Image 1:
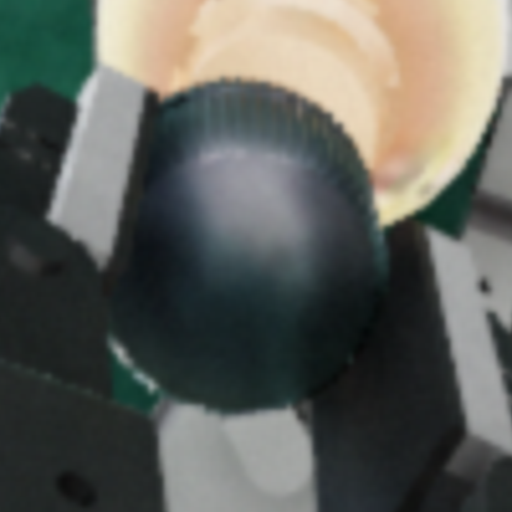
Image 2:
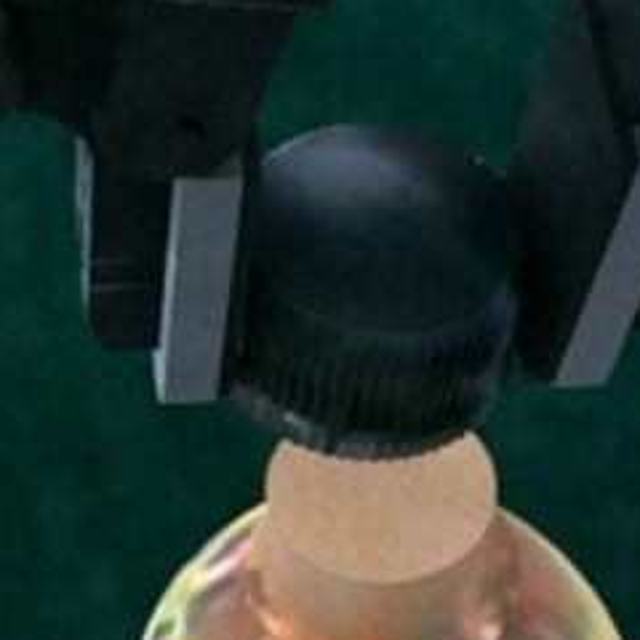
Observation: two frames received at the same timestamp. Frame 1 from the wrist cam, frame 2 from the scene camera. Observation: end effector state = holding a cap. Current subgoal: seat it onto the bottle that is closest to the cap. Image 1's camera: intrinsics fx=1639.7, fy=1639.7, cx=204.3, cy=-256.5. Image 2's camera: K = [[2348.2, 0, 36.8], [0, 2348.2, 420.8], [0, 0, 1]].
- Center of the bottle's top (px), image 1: [275, 133]
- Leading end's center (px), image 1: [235, 212]
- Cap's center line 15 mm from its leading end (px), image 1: [239, 273]
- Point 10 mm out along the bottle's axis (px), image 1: [269, 160]
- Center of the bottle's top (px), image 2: [380, 486]
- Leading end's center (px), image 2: [359, 341]
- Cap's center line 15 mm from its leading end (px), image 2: [378, 239]
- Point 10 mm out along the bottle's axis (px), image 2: [379, 432]
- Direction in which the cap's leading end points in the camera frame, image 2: [-0.01, 0.61, 0.79]
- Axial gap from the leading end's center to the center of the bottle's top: 27 mm
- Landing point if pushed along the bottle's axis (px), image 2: [362, 496]
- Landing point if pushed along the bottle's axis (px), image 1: [257, 133]
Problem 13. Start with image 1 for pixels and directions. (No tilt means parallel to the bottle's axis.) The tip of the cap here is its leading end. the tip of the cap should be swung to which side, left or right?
right
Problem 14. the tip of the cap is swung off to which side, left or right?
left
